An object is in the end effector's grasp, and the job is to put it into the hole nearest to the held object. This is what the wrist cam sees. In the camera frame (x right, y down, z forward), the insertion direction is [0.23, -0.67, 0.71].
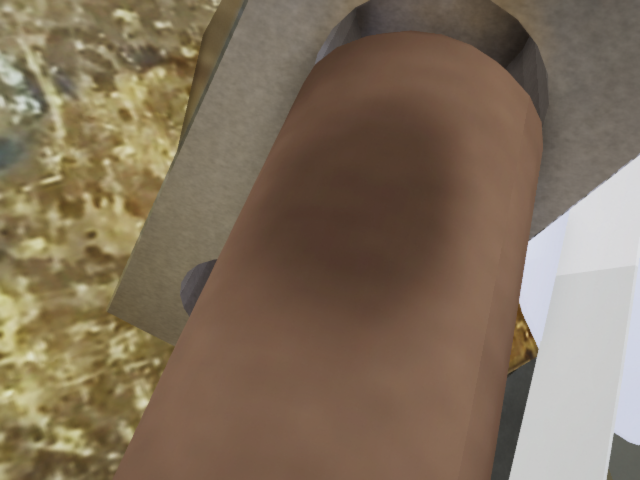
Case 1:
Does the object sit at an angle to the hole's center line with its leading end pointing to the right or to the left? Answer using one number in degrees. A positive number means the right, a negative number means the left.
4
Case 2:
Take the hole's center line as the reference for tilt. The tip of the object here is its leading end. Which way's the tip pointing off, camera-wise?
Toward the camera.
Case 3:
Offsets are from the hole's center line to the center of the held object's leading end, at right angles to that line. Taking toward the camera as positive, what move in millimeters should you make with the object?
-2.0 mm
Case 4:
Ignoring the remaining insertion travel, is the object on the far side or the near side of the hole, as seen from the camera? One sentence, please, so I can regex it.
It is on the near side.
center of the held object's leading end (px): [419, 118]
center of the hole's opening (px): [423, 105]
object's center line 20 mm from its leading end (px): [385, 226]
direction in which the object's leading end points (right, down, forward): [0.31, -0.81, 0.51]
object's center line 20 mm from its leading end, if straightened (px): [401, 203]
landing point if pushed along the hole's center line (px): [424, 94]
